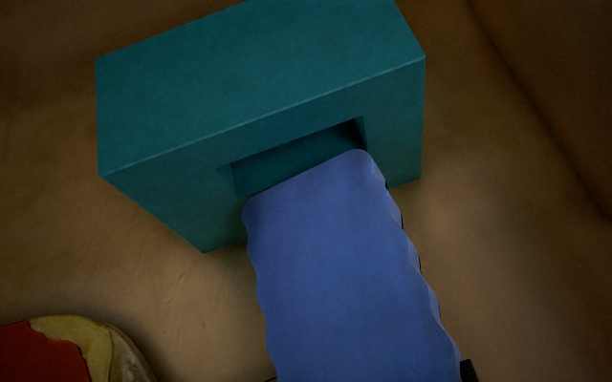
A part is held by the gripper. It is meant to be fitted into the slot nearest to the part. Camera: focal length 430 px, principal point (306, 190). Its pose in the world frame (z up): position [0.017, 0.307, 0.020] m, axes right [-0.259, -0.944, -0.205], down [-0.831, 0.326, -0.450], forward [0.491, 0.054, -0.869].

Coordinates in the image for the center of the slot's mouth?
(295, 159)

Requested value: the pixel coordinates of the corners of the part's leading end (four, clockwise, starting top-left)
(244, 198), (354, 145), (372, 172), (272, 218)

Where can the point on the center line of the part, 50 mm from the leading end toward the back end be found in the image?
(349, 312)

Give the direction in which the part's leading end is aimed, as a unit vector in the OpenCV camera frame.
[-0.25, -0.82, 0.51]

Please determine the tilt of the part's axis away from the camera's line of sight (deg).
58°

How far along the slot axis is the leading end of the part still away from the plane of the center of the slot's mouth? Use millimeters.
7 mm

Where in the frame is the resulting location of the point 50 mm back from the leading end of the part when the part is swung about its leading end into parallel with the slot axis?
(350, 312)

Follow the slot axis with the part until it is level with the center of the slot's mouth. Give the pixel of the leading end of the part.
(304, 169)

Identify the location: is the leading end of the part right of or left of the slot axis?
right

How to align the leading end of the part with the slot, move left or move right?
left

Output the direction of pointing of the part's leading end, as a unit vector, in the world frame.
[1.00, 0.00, -0.03]

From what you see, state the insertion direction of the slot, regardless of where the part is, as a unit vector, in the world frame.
[1.00, 0.00, 0.00]

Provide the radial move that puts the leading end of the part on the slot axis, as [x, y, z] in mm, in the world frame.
[0.0, 1.9, 8.5]

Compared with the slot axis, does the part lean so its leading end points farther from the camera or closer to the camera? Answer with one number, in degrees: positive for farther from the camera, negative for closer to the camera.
1

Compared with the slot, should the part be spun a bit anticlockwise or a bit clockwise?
clockwise

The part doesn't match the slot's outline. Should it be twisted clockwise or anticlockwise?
clockwise

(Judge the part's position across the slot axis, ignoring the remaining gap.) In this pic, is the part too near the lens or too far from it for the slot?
Too far

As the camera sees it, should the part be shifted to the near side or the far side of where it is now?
the near side

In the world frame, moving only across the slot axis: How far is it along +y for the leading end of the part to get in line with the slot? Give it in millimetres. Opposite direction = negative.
2

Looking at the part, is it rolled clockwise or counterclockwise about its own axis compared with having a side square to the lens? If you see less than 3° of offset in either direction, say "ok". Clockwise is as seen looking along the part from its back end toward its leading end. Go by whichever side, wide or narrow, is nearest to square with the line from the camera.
counterclockwise
